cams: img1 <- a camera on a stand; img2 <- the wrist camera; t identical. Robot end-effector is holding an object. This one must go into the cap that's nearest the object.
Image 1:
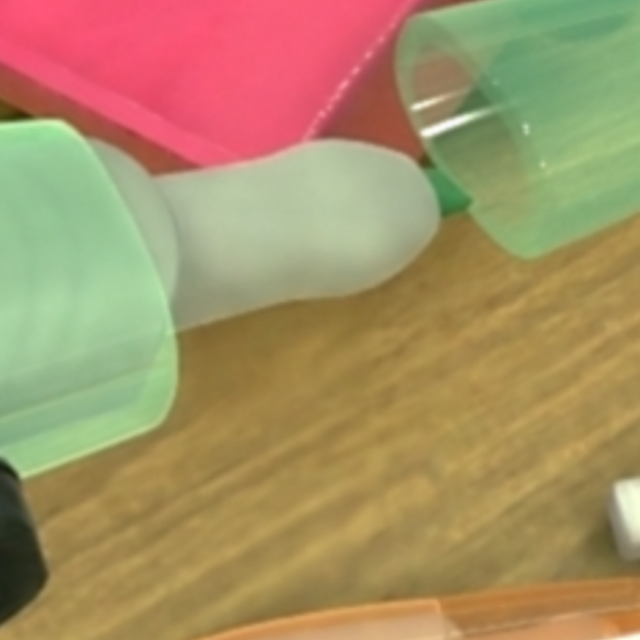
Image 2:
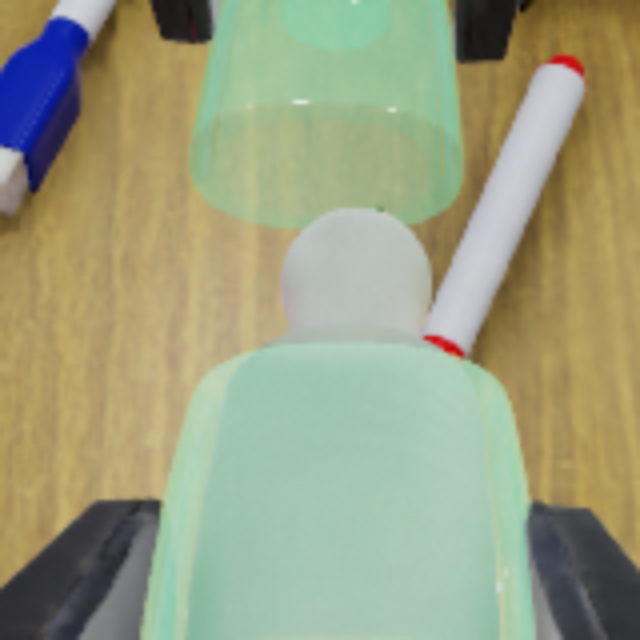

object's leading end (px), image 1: (460, 188)
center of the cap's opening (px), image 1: (467, 134)
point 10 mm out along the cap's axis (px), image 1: (369, 166)
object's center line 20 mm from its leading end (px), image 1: (262, 231)
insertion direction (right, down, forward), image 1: [0.84, -0.24, 0.49]
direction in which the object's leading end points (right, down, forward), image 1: [0.78, -0.11, 0.61]
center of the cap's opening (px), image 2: (326, 169)
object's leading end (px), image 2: (360, 209)
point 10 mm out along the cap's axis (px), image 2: (322, 241)
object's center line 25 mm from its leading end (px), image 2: (353, 360)
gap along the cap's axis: 1.9 mm
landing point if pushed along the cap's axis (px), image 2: (360, 196)
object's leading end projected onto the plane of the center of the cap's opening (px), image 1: (478, 182)

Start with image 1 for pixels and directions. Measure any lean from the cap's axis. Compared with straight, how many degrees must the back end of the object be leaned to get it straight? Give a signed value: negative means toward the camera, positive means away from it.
+9°

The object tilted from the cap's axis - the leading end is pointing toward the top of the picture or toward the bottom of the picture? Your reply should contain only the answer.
down
